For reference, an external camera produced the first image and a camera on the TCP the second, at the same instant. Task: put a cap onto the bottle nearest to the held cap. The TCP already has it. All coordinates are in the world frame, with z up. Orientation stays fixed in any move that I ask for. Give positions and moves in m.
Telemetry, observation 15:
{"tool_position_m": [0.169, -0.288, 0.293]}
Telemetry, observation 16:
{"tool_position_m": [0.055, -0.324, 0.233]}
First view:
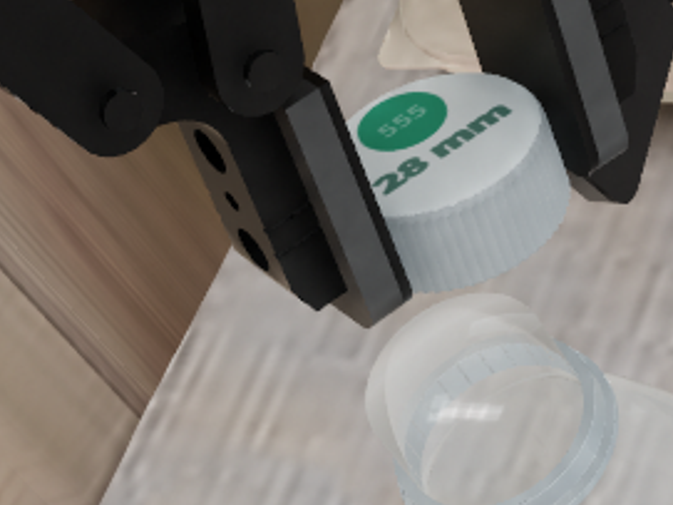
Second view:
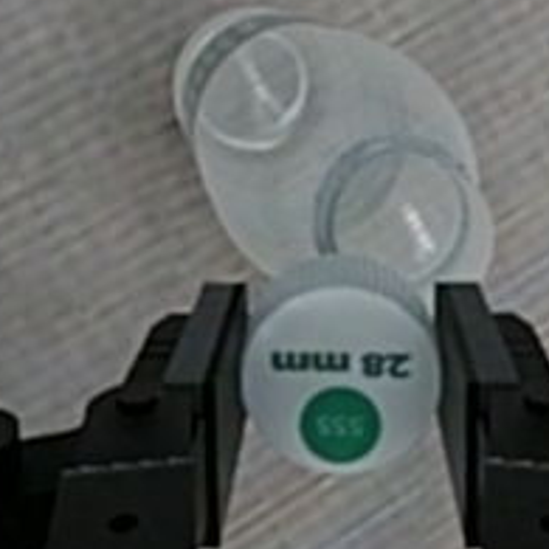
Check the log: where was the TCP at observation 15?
[0.169, -0.288, 0.293]
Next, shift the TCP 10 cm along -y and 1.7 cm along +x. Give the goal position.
[0.072, -0.424, 0.233]
